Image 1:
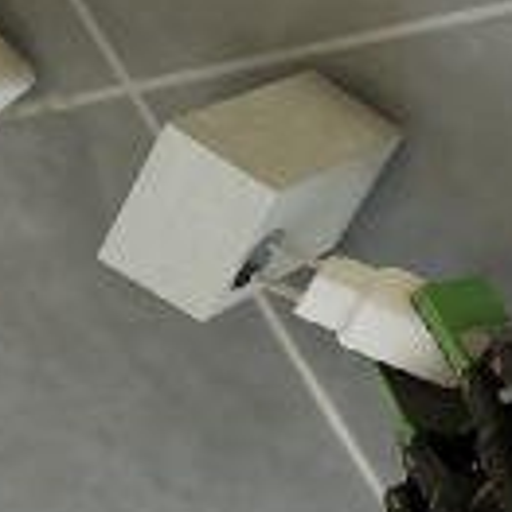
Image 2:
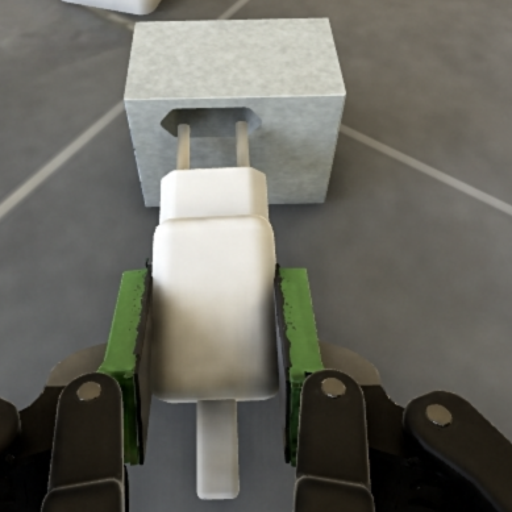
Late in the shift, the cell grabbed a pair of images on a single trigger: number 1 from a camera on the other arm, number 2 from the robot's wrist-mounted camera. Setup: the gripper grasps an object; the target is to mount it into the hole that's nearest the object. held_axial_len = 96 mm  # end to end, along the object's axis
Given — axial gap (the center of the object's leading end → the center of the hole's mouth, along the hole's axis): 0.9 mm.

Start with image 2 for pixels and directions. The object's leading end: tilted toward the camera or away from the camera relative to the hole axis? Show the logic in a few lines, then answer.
If it were straight, the object would be seen about 49° from end-on
It's seen about 61° from end-on
Its back end leans 61 - 49 = 12° away from the camera, so its leading end points toward the camera
So: toward

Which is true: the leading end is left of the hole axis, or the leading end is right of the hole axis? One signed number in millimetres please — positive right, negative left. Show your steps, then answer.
Leading end at [212, 125], hole at [211, 122]
Gap along the axis ≈ 0.9 mm
Pushed straight in, it lands at [212, 123]
Its miss has a component of 1.3 px right
Scale that way ≈ 3.15 px/mm
Offset = 1.3 / 3.15 = 0.4 mm
So: 0.4

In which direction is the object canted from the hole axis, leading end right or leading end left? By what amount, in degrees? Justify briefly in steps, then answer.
Leading end at [212, 125]
50 mm back along its center line: [215, 288]
If it were straight, that would be at [212, 273]
The difference has a component of 2.3 px right
At about 3.83 px/mm, that's 2.3 / 3.83 = 0.6 mm
Its back end leans asin(0.6 / 50) = 1° that way, so its leading end points left
So: left, 1°
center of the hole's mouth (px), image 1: [258, 259]
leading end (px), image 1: [261, 259]
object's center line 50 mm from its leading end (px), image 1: [410, 323]
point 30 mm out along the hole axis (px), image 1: [336, 309]
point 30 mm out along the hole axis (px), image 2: [211, 203]
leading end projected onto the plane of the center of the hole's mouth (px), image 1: [259, 258]

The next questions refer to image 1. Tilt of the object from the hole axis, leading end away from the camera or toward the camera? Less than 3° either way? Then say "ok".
toward

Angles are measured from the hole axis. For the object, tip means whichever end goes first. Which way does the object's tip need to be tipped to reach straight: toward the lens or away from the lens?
Away from the lens, by 8°.
